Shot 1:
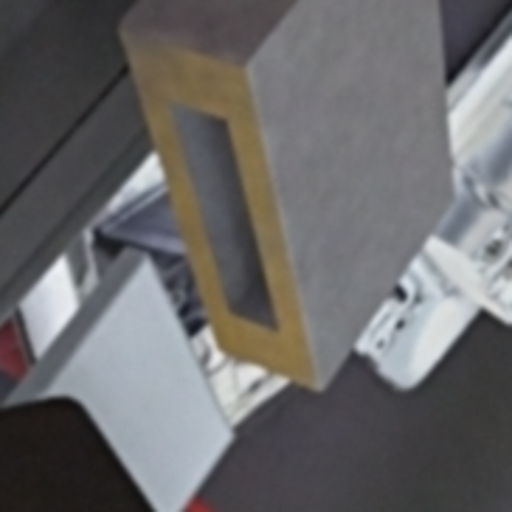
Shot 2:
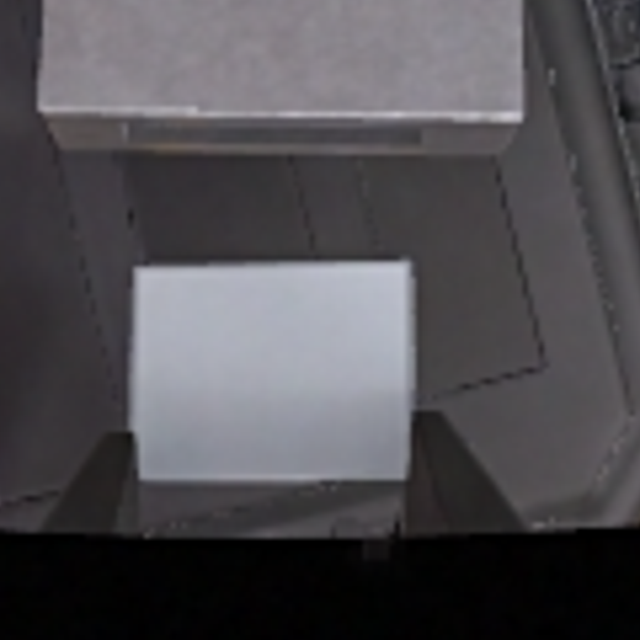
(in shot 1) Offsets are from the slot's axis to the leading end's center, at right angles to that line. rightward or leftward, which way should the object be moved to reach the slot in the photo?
leftward

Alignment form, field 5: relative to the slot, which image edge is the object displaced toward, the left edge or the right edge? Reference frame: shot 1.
Right edge

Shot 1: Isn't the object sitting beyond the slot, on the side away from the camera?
No

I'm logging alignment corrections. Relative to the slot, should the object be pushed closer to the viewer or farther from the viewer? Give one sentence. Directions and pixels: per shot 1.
It should be pushed farther from the viewer.

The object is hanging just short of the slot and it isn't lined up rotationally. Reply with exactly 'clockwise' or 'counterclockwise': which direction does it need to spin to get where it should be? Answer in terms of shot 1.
clockwise

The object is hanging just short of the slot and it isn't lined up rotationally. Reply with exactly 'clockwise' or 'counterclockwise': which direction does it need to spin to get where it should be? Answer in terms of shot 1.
clockwise

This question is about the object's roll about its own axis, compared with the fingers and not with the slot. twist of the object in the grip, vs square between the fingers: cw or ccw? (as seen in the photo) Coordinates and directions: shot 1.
ccw

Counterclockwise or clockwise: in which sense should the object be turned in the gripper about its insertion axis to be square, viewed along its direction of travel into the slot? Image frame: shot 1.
Clockwise
